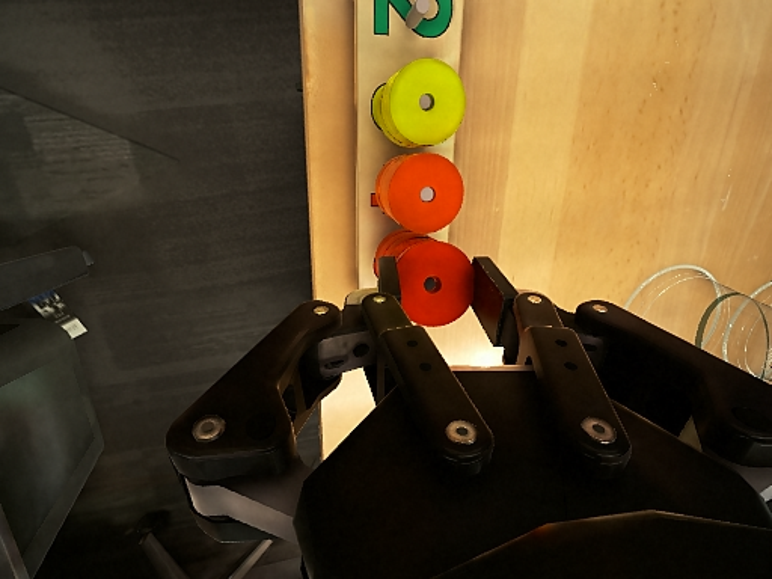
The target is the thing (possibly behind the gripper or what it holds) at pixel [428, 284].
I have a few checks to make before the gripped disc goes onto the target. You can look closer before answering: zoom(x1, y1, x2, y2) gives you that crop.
zoom(350, 200, 510, 360)
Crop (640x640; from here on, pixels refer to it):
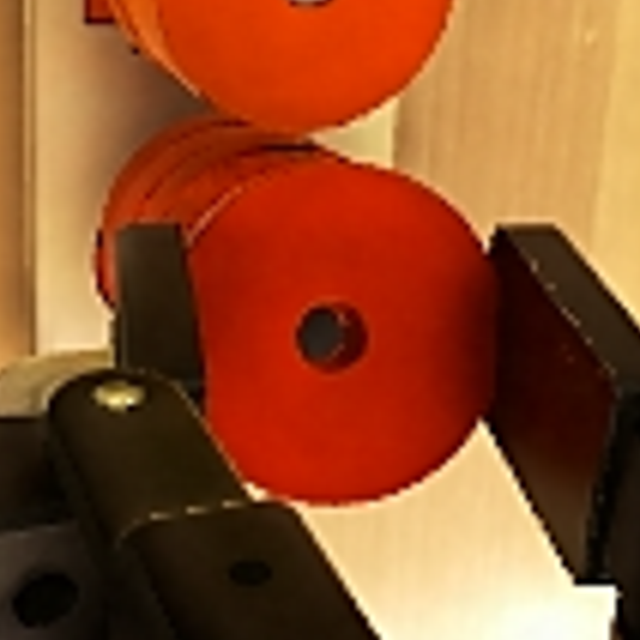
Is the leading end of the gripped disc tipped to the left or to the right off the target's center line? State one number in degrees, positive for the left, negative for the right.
-7
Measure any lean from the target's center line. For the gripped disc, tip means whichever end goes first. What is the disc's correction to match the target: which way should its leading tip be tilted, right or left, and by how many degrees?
Left, 7 degrees
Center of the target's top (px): [317, 334]
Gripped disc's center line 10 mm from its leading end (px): [337, 336]
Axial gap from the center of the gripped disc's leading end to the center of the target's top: 8 mm
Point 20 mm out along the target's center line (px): [372, 389]
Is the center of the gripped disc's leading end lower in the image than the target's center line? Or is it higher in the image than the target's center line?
Higher
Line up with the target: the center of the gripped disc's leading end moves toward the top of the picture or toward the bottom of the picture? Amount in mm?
3 mm down
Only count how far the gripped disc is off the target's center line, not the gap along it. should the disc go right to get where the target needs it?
yes
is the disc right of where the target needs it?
no
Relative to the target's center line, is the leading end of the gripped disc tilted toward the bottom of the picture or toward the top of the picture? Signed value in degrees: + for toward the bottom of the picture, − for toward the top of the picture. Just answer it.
13
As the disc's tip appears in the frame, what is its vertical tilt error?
Tip tilted down
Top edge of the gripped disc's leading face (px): [319, 164]
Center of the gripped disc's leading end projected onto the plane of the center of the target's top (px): [299, 308]
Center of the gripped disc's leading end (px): [320, 328]
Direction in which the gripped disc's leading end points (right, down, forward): [-0.06, -0.10, 0.99]
